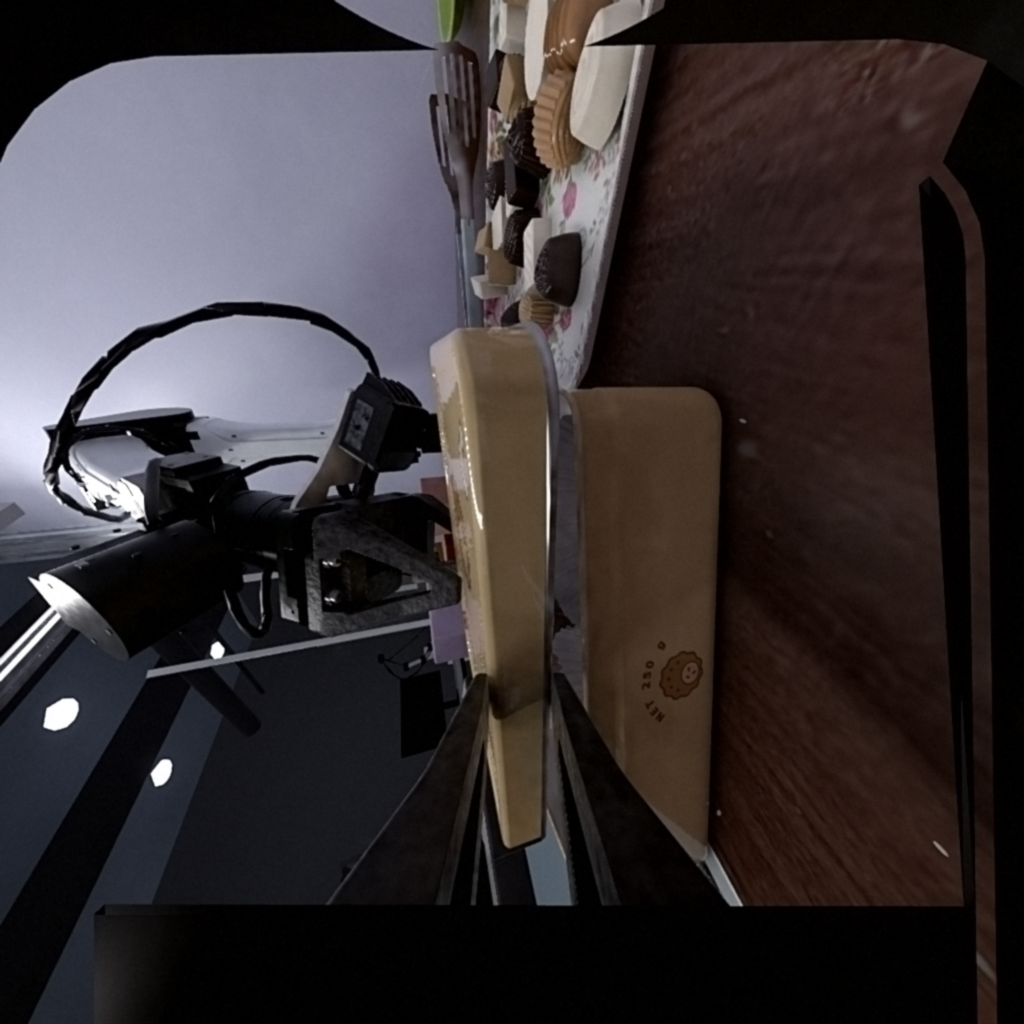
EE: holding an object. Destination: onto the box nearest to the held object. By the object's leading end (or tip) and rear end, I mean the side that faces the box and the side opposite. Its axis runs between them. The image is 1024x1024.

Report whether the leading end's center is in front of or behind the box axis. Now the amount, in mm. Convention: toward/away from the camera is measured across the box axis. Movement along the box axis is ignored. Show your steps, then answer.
Leading end at (502, 580), box at (526, 617)
Gap along the axis ≈ 11.1 mm
Pushed straight on, it lands at (526, 576)
Its miss has a component of 6.4 px toward the viewer
Scale that way ≈ 0.57 px/mm
Offset = 6.4 / 0.57 = 11.2 mm
Answer: 11.2 mm in front
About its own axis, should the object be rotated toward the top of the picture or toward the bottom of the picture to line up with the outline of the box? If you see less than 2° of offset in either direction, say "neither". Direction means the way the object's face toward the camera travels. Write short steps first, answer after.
Across its leading end, its midline runs from (489, 333) to (510, 715)
Matched to the box, that would run from (475, 350) to (524, 765)
So it's rolled about 17° toward the bottom of the picture
Answer: up
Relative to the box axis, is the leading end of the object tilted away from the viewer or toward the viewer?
toward
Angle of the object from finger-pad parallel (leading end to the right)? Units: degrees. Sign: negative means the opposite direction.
75
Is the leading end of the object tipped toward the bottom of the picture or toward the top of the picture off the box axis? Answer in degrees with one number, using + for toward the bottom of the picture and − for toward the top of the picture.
-1
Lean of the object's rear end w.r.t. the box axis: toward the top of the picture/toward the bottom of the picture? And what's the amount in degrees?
1° down
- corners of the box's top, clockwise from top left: (486, 426), (575, 376), (594, 939), (508, 708)
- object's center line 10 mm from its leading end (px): (480, 584)
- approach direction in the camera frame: [0.96, -0.11, 0.26]
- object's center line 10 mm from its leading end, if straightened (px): (480, 584)
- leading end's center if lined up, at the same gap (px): (504, 621)
